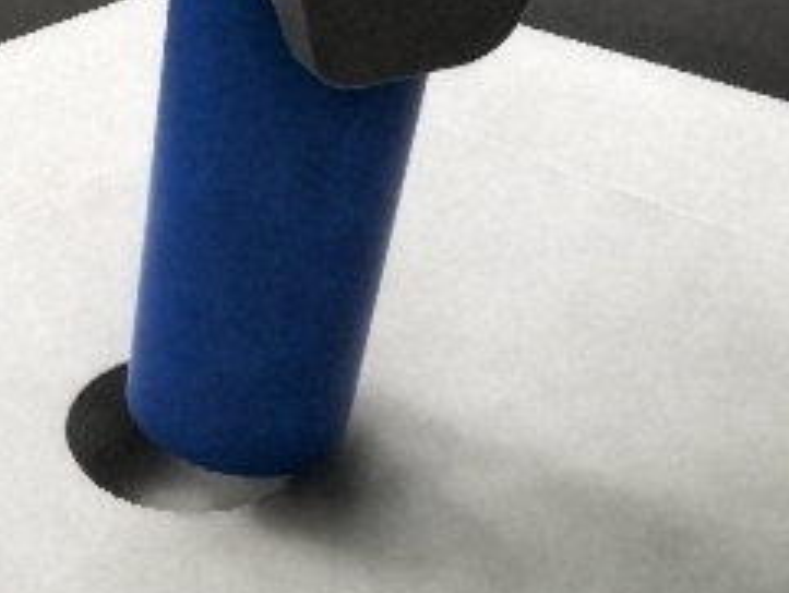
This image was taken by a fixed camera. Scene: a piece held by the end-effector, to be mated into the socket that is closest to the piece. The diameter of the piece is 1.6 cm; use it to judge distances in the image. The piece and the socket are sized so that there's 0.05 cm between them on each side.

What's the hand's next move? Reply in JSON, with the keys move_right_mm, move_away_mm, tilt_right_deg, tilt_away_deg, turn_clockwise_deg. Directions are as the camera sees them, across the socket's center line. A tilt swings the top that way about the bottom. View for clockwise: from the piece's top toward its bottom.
{"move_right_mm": -3.6, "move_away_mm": -1.1, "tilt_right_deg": -5, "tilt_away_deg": -2, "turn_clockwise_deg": 0}
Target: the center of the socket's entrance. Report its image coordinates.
(185, 425)
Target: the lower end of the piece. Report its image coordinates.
(235, 406)
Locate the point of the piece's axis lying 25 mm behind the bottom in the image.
(288, 91)
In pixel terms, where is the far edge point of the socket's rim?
(189, 352)
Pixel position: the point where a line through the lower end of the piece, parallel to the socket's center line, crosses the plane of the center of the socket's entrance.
(234, 418)
